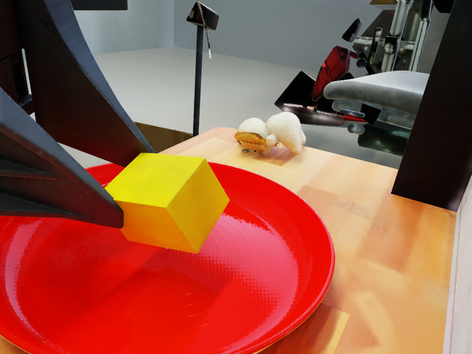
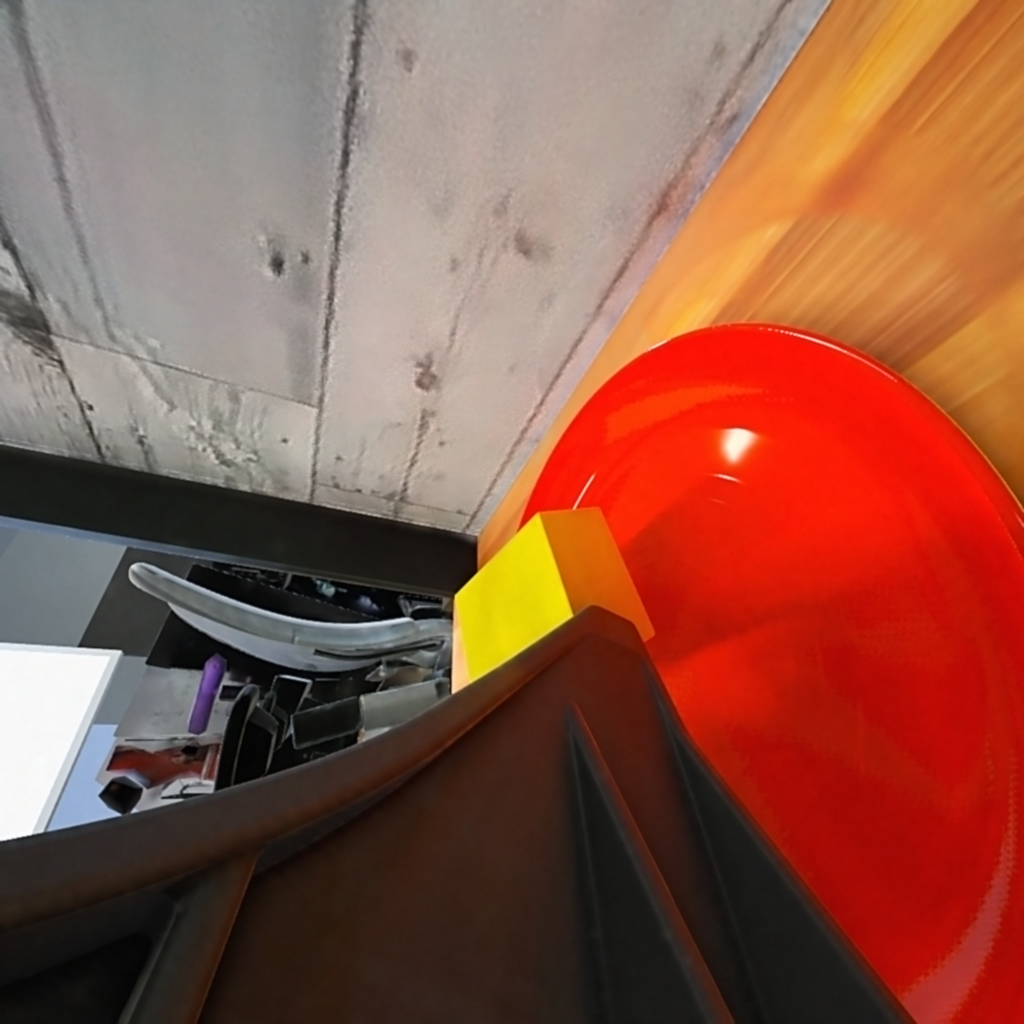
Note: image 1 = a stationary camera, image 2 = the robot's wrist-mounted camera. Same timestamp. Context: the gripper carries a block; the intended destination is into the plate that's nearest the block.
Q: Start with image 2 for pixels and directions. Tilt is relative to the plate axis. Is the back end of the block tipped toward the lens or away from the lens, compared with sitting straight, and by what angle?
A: Toward the lens, 15°
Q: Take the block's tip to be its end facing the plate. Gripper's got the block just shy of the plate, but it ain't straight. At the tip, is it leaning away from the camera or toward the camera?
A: Away
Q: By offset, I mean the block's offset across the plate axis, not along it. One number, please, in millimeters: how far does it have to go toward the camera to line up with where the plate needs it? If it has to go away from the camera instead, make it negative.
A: +0.8 mm
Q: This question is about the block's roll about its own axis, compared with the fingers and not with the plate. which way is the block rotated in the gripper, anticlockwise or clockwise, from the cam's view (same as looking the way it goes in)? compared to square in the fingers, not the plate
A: clockwise
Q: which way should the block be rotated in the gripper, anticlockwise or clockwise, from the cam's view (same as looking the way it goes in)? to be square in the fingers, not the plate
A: anticlockwise
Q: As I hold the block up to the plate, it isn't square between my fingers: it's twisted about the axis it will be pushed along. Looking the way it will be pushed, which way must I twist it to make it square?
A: Counterclockwise
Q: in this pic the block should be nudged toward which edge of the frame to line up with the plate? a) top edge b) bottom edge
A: b
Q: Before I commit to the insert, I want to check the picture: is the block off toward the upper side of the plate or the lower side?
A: It's off toward the upper side in the picture.
